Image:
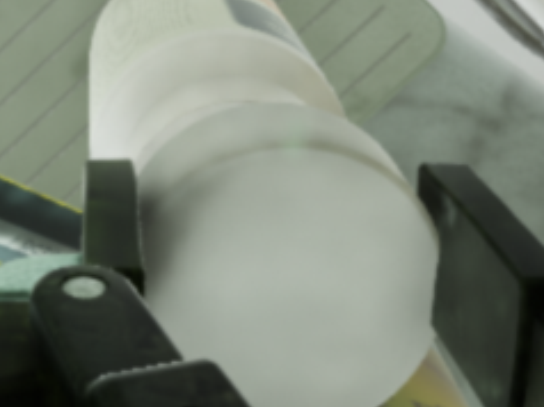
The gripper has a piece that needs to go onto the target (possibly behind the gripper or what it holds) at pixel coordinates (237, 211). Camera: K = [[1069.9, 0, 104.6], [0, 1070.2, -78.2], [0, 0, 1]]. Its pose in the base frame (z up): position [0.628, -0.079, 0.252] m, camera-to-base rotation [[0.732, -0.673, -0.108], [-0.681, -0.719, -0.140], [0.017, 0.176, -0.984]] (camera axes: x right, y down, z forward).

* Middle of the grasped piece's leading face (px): (266, 243)
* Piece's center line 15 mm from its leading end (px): (284, 294)
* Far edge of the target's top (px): (271, 312)
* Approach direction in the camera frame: [-0.02, -0.18, 0.98]
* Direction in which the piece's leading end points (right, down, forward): [-0.03, -0.19, 0.98]
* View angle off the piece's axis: 29°
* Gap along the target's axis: 20.7 mm
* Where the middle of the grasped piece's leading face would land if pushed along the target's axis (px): (246, 187)
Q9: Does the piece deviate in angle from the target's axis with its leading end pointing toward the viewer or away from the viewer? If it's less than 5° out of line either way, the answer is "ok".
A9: ok
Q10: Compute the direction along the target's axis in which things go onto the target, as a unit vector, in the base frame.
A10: [0.00, 0.00, -1.00]
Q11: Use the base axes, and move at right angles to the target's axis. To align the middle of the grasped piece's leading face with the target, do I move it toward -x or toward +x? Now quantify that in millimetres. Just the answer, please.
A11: -x, 4.1 mm
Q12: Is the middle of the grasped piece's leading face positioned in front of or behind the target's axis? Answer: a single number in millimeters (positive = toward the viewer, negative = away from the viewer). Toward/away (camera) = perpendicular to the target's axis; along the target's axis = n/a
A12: 3.6
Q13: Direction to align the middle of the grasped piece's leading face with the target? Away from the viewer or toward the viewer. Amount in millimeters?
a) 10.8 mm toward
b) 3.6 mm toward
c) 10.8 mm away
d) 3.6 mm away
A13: d
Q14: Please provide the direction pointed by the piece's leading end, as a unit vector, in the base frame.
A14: [0.00, 0.02, -1.00]
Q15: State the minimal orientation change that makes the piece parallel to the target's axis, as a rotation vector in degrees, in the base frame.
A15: [-1, 0, 0]
